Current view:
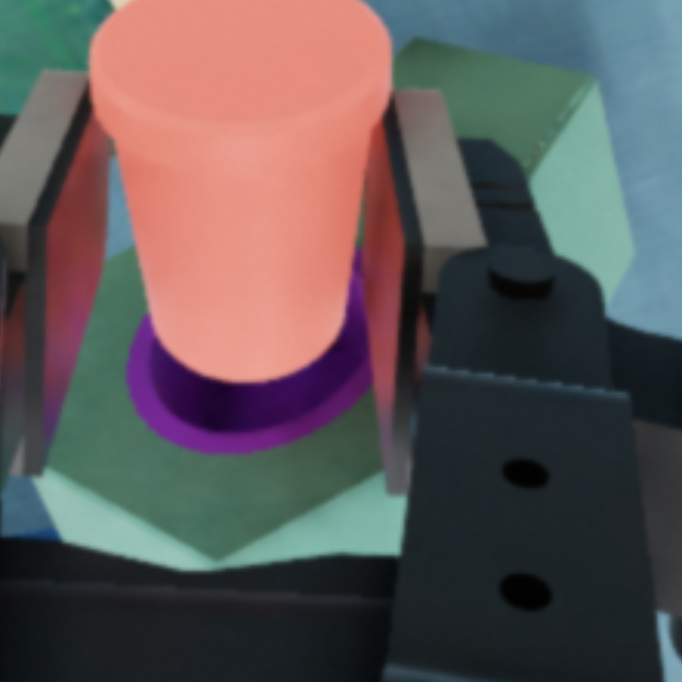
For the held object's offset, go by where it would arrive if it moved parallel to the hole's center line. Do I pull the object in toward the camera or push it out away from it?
Push it out away from the camera, 11.8 mm.
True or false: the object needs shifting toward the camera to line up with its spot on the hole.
False
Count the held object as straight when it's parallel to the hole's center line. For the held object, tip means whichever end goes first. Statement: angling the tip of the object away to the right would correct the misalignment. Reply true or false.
true
